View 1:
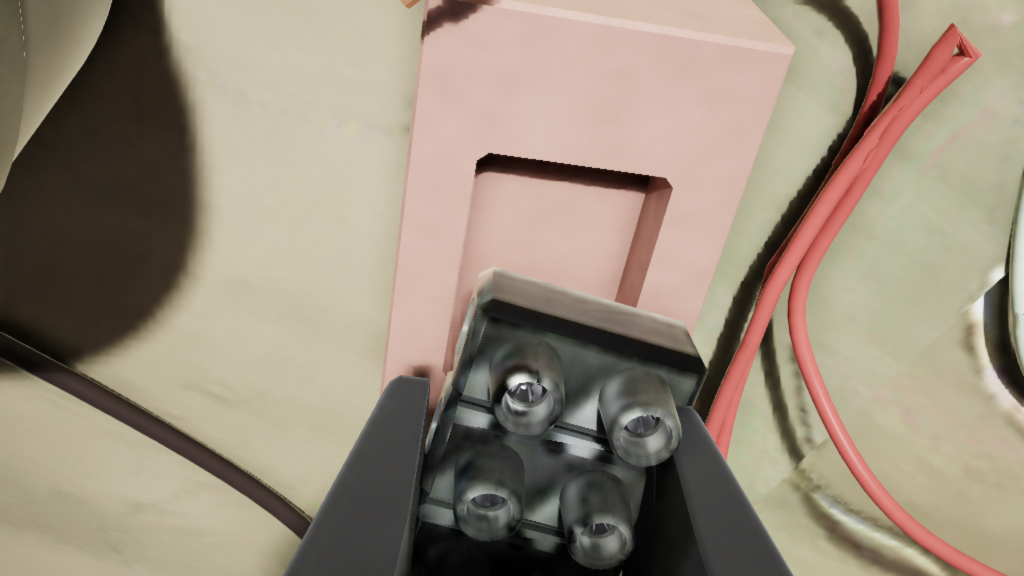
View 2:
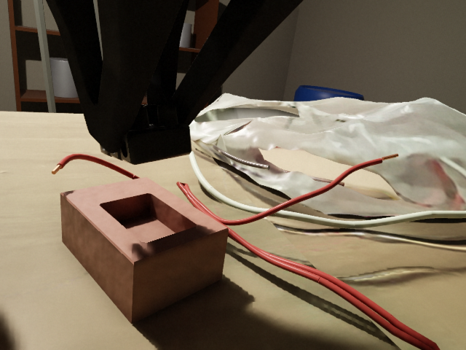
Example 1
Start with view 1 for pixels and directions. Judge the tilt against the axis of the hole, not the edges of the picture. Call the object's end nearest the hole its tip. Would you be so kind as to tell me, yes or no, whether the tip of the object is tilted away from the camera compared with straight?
Yes
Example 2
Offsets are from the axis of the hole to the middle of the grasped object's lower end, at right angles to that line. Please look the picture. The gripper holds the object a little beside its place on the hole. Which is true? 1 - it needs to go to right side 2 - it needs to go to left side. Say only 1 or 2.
1
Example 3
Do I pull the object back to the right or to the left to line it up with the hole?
right
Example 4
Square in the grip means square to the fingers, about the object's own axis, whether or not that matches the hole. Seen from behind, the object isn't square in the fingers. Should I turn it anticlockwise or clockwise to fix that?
anticlockwise
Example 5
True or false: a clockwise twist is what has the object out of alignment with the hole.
True
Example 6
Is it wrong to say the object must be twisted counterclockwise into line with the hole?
No
